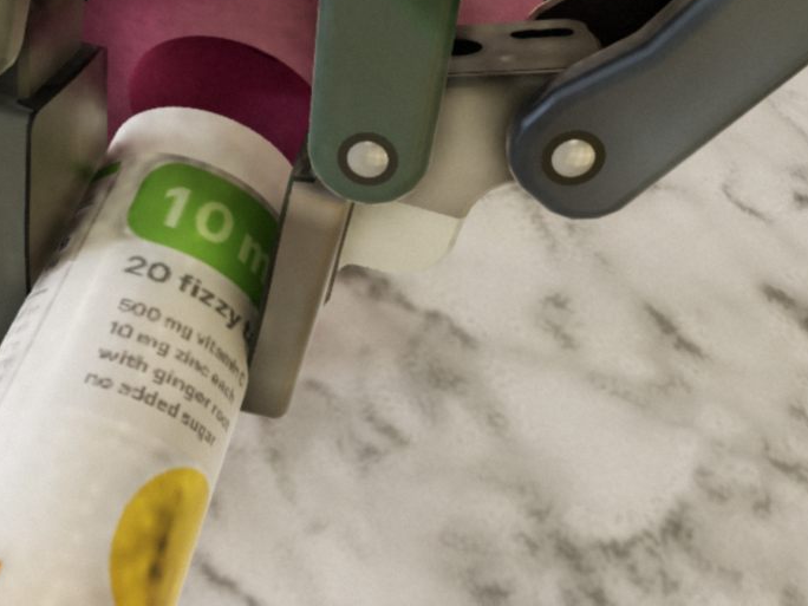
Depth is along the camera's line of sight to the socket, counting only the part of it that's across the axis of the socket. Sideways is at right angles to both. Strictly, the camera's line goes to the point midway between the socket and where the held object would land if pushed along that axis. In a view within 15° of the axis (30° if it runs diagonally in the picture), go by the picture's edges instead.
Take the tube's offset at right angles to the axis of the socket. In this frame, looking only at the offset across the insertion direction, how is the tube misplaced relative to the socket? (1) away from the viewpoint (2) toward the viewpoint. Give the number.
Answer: 1
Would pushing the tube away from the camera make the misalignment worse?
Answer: Yes
